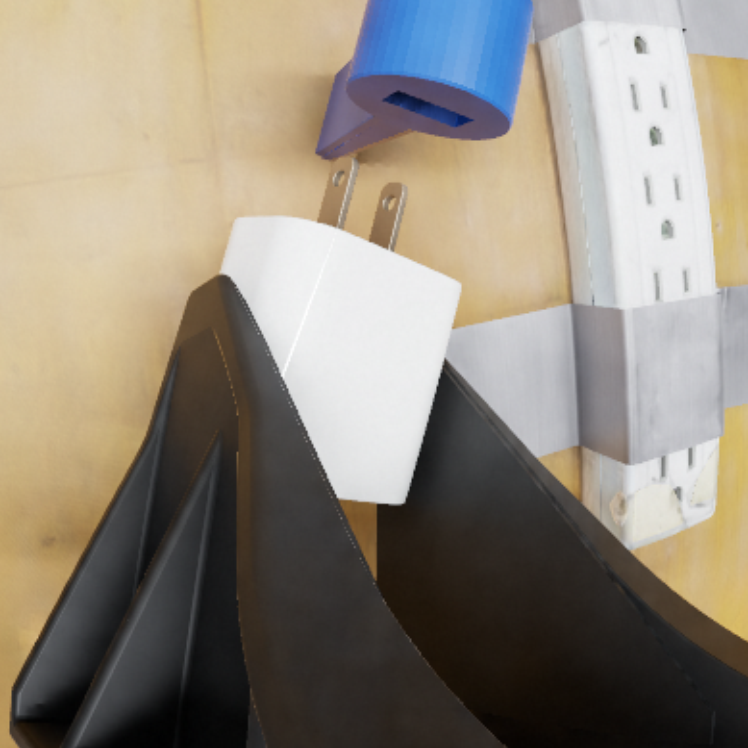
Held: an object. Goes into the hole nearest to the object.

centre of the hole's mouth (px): (427, 109)
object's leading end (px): (372, 170)
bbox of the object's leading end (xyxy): [334, 155, 410, 185]
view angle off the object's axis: 73.6°
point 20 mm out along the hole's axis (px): (403, 210)
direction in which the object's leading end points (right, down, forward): [0.26, -0.97, 0.02]
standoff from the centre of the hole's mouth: 1.41 cm
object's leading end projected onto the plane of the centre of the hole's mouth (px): (390, 101)
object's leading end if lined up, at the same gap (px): (411, 179)
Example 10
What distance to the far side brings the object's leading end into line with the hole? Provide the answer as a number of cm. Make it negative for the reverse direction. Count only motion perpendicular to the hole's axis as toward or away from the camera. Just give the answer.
-0.05
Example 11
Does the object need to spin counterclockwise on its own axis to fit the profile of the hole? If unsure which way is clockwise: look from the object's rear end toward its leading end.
yes
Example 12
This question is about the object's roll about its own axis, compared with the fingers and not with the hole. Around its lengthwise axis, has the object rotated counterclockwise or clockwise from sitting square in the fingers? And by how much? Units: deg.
5.6° clockwise
